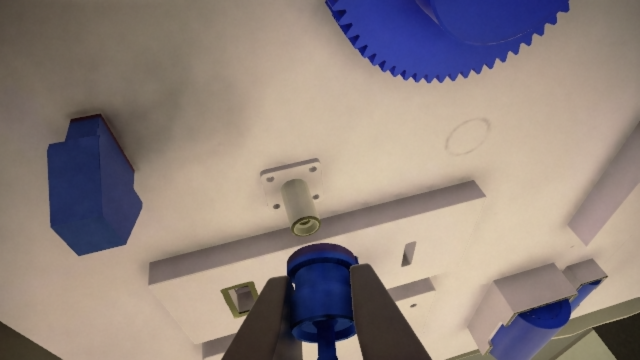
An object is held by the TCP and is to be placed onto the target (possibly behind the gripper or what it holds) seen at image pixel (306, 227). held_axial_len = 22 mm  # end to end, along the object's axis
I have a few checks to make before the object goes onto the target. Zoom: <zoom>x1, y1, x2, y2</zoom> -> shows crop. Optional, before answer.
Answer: <zoom>180, 60, 480, 360</zoom>
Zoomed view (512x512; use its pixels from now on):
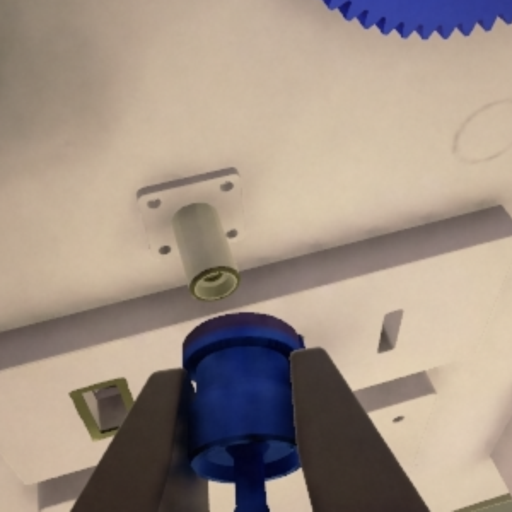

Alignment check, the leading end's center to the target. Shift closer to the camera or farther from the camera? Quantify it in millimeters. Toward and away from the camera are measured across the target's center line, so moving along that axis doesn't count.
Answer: farther, 13.5 mm

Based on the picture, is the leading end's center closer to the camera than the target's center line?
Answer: yes
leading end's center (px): [240, 341]
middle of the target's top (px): [215, 286]
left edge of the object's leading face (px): [183, 348]
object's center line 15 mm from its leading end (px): [248, 461]
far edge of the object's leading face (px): [248, 368]
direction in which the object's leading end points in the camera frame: [-0.06, -0.75, 0.66]
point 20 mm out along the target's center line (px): [250, 398]
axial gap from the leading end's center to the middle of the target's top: 18.9 mm
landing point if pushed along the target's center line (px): [205, 232]
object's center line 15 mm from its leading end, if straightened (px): [276, 455]
